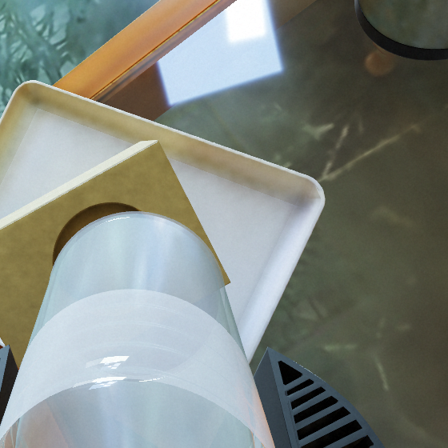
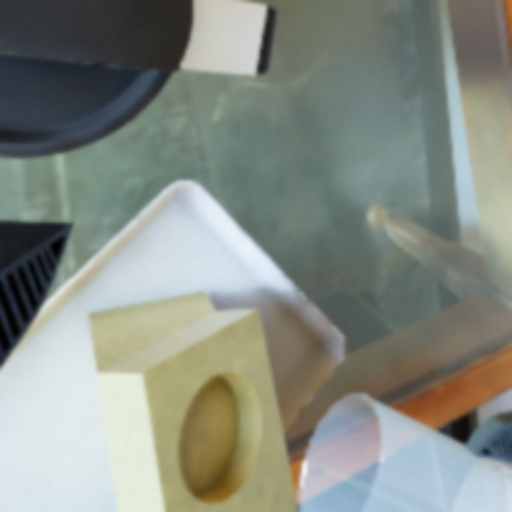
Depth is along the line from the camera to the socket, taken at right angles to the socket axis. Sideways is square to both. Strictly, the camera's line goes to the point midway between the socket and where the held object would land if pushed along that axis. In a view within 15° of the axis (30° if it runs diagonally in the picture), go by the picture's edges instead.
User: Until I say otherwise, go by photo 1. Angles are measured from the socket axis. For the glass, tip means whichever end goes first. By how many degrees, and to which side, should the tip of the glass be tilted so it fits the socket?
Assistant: 13° to the left
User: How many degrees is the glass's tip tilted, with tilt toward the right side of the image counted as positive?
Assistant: 13°
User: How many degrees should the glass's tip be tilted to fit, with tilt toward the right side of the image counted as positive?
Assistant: -13°
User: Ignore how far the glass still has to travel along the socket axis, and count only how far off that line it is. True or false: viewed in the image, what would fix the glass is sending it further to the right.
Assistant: True
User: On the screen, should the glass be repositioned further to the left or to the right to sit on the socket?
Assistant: It should be repositioned further to the right.
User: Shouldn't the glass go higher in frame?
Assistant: No
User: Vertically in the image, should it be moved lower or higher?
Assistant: Lower
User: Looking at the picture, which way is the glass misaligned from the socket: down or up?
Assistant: Up
